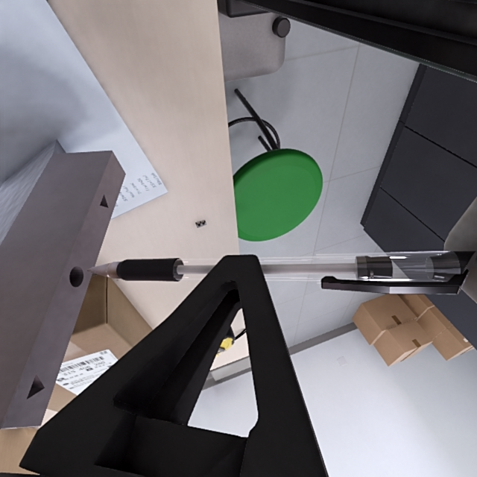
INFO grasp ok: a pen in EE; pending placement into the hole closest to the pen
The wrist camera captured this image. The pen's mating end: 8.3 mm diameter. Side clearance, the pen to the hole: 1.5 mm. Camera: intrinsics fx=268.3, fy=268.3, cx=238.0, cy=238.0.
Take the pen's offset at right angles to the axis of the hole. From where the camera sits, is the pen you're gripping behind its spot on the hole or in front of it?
In front

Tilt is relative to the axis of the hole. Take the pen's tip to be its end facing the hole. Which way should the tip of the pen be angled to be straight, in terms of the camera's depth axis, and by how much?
Toward the camera, 13.7°

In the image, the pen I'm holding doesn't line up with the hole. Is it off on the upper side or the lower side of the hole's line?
upper
